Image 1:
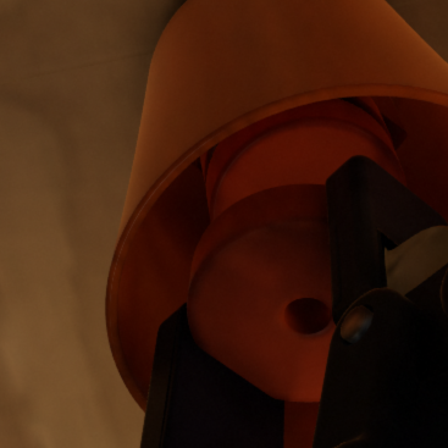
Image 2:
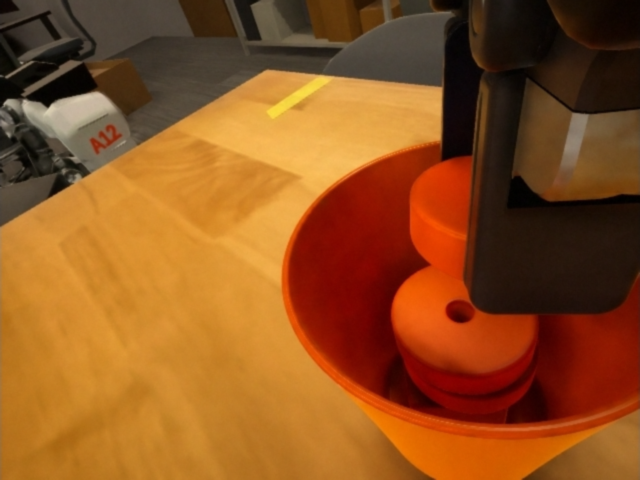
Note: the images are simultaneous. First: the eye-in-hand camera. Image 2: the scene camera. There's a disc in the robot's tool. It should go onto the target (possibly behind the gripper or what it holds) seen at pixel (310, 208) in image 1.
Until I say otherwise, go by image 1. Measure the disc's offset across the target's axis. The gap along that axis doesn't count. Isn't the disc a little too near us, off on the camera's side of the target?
Yes
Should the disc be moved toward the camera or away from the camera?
away from the camera
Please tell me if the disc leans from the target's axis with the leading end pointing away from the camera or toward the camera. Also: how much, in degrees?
0°
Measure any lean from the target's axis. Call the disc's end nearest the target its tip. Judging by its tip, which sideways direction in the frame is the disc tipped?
Right
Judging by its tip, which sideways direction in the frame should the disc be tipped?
Left
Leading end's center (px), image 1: [307, 276]
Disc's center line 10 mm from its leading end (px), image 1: [306, 316]
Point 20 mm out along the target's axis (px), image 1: [329, 270]
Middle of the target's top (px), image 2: [459, 311]
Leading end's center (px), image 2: [501, 231]
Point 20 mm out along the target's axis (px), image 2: [459, 261]
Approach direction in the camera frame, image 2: [0.26, 0.70, 0.66]
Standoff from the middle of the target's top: 29.6 mm
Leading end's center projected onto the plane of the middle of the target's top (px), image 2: [493, 312]
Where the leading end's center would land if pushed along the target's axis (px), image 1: [281, 181]
